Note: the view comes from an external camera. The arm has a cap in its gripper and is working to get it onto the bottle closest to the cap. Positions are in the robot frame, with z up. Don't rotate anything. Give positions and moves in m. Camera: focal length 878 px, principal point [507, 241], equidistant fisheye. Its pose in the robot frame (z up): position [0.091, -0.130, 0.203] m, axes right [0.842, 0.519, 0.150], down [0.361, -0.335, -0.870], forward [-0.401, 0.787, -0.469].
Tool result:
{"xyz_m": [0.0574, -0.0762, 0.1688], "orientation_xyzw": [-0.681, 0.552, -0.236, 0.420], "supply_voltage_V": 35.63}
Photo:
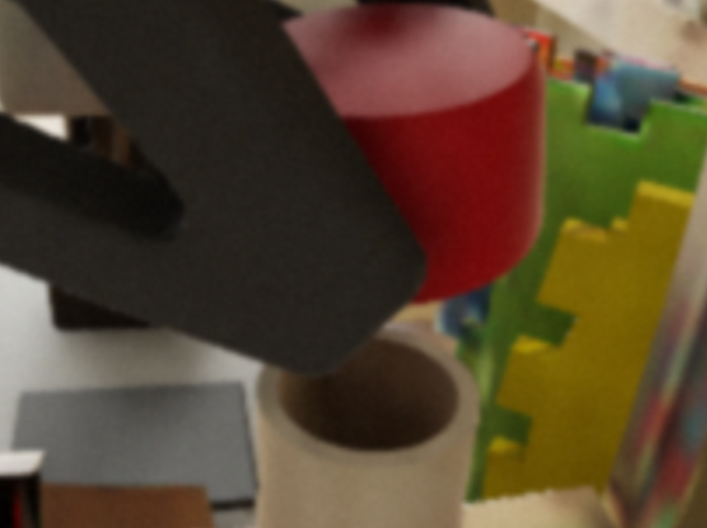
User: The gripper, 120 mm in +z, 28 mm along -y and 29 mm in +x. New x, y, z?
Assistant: [0.0864, -0.1042, 0.2888]
